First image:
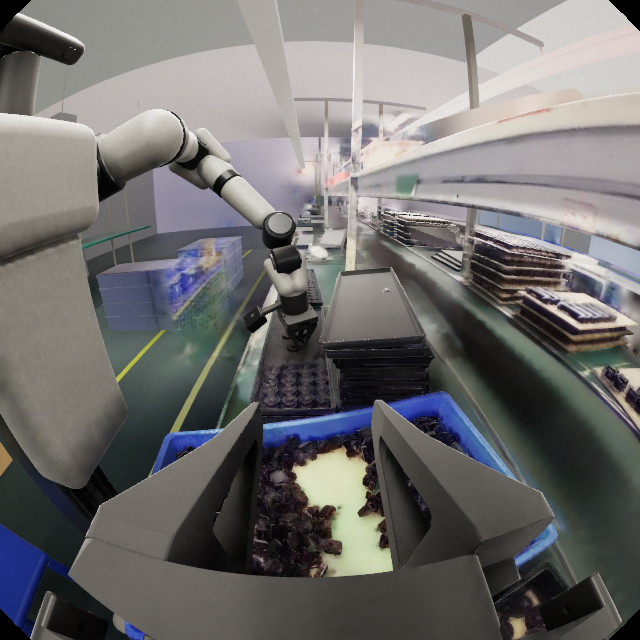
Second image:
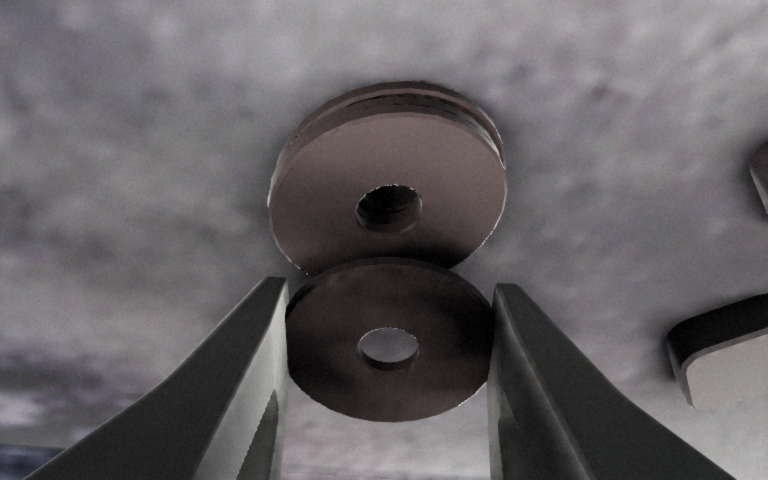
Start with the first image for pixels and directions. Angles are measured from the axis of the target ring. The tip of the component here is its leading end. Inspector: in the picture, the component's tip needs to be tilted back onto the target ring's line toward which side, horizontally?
Left
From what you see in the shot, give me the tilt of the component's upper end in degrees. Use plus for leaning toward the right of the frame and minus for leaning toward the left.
-4°
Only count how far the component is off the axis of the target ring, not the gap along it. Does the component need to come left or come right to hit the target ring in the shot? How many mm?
Left, 19 mm
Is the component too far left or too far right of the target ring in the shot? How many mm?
Right, 19 mm
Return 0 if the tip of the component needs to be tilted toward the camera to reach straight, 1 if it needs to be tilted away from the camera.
0
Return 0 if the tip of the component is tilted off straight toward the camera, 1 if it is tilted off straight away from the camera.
1
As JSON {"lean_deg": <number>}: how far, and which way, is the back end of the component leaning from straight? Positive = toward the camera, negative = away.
{"lean_deg": 11}
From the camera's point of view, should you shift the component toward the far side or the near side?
The near side
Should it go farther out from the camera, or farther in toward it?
Farther in toward the camera, 6 mm.
